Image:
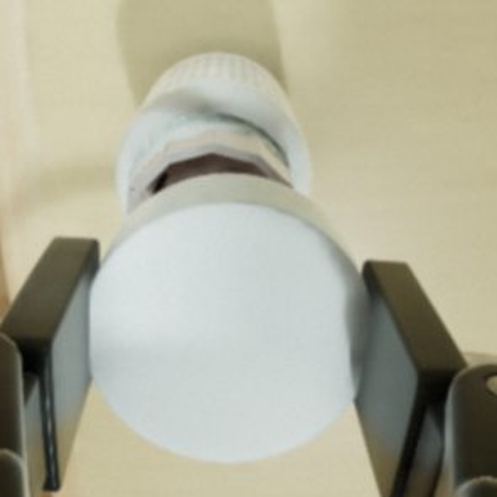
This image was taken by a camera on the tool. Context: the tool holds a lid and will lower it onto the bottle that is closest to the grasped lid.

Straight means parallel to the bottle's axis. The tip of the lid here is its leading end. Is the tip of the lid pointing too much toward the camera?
No

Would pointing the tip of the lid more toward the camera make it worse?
No

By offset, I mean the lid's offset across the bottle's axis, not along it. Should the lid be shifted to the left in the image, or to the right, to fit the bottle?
It should be shifted to the left.
